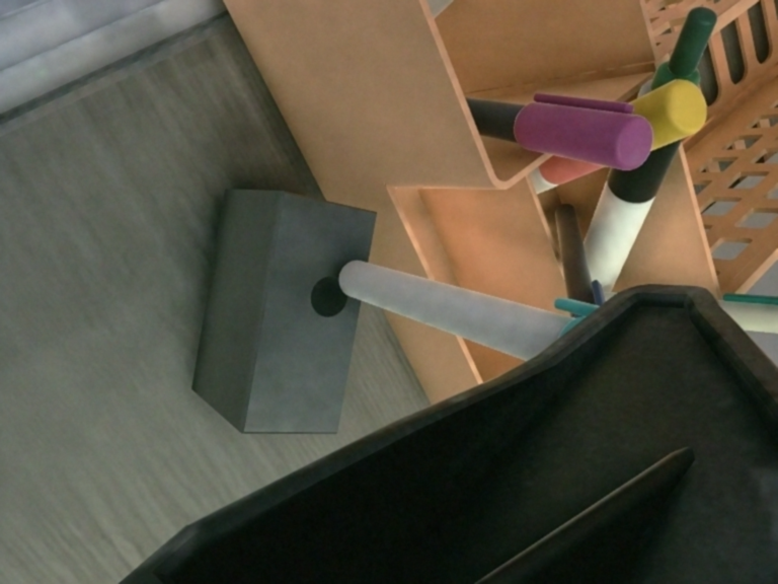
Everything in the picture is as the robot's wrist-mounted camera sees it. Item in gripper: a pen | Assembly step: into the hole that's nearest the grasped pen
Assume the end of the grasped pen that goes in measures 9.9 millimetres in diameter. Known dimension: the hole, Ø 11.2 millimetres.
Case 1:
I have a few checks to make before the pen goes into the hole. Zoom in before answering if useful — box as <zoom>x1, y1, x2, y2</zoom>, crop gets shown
<zoom>270, 190, 420, 340</zoom>
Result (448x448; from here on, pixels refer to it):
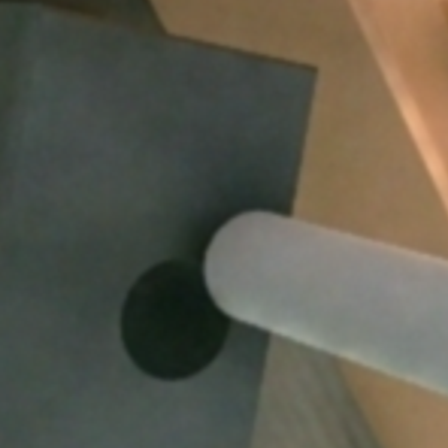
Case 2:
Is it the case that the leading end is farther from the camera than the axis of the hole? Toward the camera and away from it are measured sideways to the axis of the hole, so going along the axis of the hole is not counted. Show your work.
Leading end at (248, 263), hole at (176, 319)
Gap along the axis ≈ 2.3 mm
Pushed straight in, it lands at (235, 260)
Its miss has a component of 41.1 px farther from the camera
Scale that way ≈ 9.53 px/mm
Offset = 41.1 / 9.53 = 4.3 mm
=> yes
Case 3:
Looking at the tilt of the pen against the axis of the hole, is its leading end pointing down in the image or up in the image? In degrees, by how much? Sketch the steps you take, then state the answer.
Leading end at (248, 263)
30 mm back along its center line: (430, 321)
If it were straight, that would be at (436, 310)
The difference has a component of 12.2 px down in the image
At about 12.7 px/mm, that's 12.2 / 12.7 = 1.0 mm
Its tail end leans asin(1.0 / 30) = 2° that way, so its leading end points up in the image
=> up, 2°
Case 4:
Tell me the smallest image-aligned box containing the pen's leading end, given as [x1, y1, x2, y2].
[199, 209, 295, 317]
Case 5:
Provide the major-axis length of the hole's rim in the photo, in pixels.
124 px
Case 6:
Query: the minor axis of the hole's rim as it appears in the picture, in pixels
108 px
